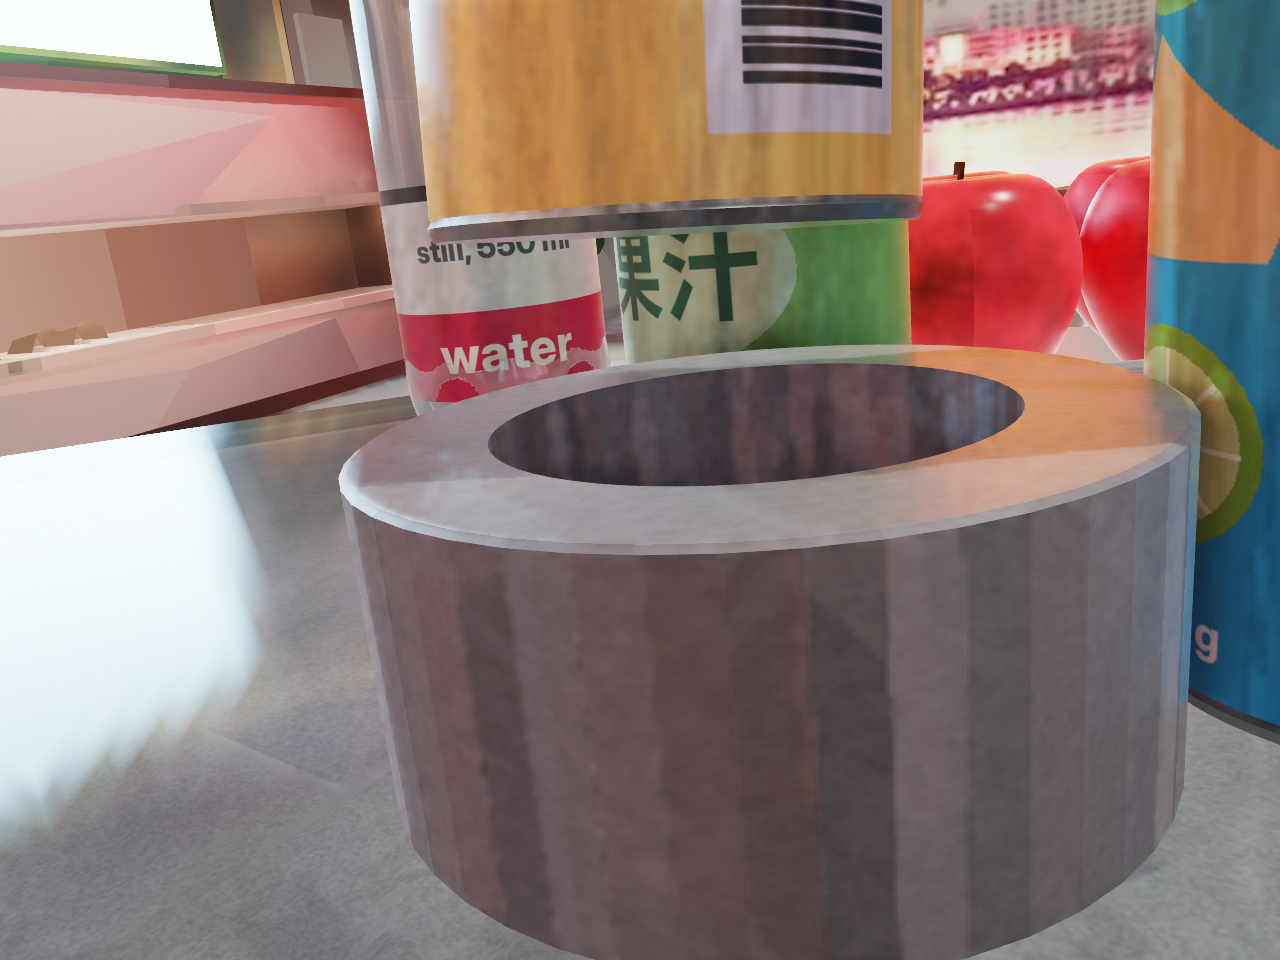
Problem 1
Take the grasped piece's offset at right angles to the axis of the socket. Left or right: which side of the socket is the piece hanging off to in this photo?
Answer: left
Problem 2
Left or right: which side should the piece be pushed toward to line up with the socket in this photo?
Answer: right
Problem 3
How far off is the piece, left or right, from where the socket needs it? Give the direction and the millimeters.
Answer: 8.3 mm left
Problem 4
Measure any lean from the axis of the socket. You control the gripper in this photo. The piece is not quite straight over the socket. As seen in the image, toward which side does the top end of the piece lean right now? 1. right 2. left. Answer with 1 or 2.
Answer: 1
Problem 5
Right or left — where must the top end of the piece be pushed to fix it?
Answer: It must be pushed to the left.
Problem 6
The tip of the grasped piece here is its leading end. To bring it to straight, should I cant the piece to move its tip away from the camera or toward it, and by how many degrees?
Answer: Tip away from the camera, 3°
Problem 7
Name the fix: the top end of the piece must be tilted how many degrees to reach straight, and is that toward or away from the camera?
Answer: 3 degrees toward the camera
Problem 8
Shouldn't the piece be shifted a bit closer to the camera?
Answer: Yes
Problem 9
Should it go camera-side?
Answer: Yes.
